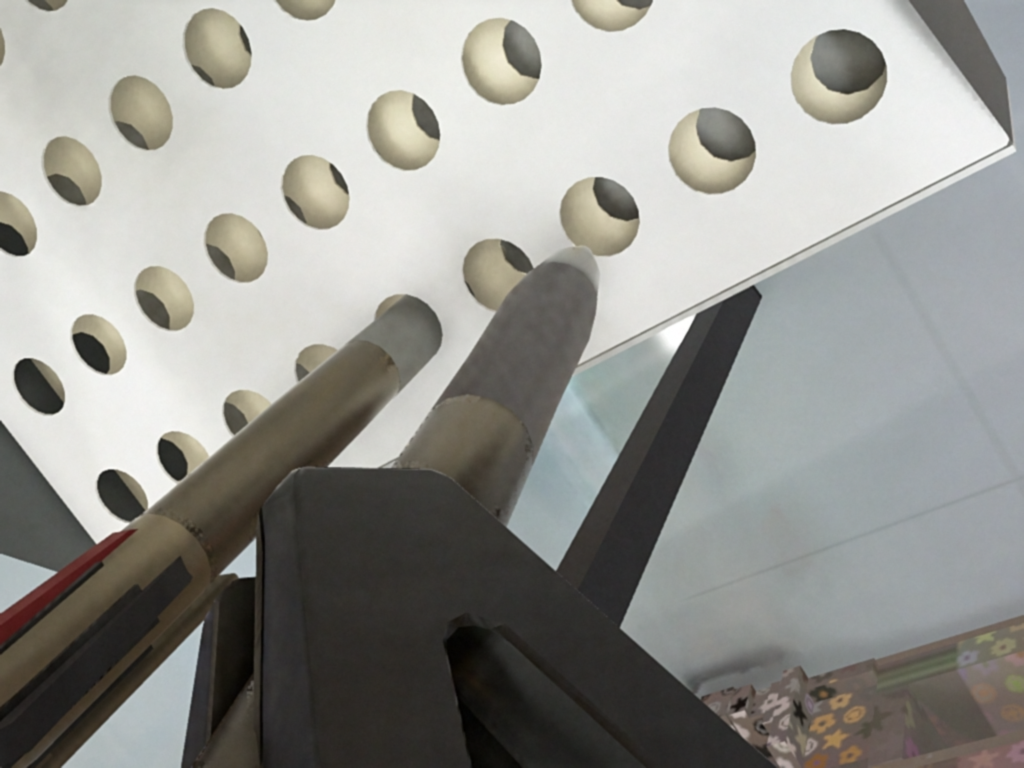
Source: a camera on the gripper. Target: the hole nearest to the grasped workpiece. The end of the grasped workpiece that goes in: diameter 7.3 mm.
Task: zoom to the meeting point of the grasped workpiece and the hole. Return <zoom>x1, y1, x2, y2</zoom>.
<zoom>410, 110, 680, 380</zoom>
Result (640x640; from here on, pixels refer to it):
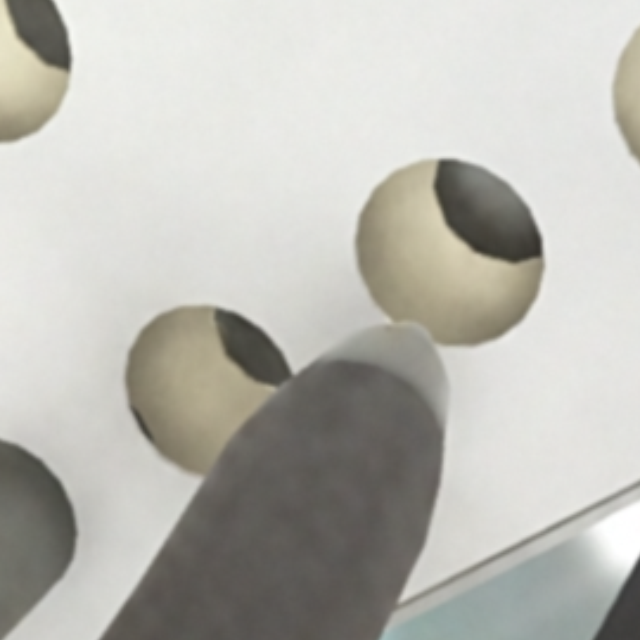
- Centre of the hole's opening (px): [448, 255]
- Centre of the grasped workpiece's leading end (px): [410, 341]
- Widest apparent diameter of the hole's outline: 200 px
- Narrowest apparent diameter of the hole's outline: 184 px
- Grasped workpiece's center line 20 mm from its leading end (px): [328, 489]
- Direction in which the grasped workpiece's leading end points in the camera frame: [0.25, -0.45, 0.86]
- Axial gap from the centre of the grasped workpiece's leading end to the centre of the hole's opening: 16.9 mm
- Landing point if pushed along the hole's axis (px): [490, 250]
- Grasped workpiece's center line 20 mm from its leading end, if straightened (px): [293, 474]
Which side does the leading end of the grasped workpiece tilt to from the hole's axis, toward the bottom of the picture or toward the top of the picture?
Up
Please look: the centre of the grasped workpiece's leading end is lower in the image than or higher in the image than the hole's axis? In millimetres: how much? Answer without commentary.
0.5 mm higher
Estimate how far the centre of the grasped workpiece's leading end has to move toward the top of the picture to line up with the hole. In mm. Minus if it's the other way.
-0.5
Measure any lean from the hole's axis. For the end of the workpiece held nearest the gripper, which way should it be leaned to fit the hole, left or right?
left
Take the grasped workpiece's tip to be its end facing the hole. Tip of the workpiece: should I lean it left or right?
Right.
